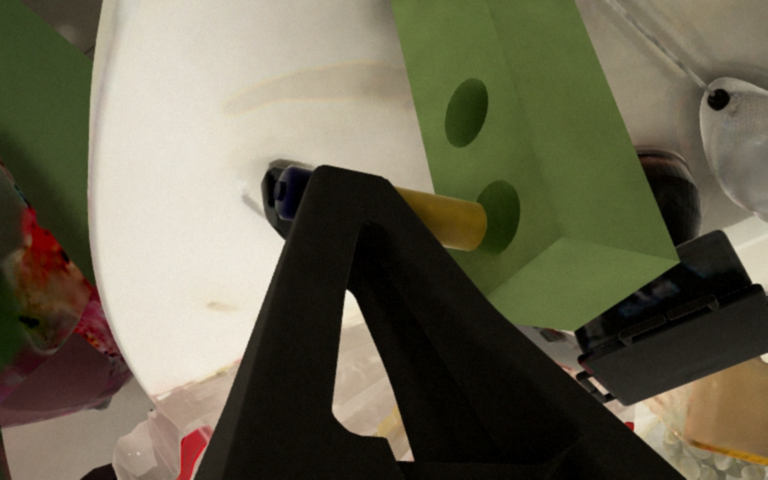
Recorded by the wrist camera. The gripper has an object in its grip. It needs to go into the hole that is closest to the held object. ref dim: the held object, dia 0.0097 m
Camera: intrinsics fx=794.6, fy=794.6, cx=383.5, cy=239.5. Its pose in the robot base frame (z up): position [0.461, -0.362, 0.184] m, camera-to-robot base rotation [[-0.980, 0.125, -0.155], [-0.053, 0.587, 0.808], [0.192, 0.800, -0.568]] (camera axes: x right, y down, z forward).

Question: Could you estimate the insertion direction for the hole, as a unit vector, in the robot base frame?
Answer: [-0.89, 0.45, 0.00]
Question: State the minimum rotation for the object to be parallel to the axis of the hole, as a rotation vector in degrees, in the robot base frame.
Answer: [-1, -2, -4]
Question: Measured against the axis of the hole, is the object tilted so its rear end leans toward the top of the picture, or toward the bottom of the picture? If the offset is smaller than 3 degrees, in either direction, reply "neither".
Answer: neither
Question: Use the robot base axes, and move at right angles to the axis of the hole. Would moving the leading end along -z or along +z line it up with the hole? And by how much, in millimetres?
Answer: 0.6 mm -z
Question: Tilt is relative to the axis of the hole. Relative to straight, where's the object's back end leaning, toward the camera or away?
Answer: It's leaning away from the camera.
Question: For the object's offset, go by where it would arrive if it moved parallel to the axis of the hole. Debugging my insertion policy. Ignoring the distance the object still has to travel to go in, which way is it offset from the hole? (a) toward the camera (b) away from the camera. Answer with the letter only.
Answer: b
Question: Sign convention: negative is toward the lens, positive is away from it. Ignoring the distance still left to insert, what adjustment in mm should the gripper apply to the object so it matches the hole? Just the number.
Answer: -1.8
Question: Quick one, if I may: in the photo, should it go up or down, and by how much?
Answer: Up, 2.6 mm
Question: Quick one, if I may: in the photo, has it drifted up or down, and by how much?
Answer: Down, 2.6 mm
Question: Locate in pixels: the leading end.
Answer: [475, 227]
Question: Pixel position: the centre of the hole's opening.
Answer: [494, 218]
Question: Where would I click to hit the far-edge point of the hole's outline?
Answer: [471, 213]
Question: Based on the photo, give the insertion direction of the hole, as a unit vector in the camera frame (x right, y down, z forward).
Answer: [0.85, 0.15, 0.50]
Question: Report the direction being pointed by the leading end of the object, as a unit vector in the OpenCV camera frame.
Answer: [0.89, 0.15, 0.43]
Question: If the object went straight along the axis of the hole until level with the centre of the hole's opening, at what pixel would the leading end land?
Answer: [486, 229]
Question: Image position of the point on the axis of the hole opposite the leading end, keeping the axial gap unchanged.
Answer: [483, 215]
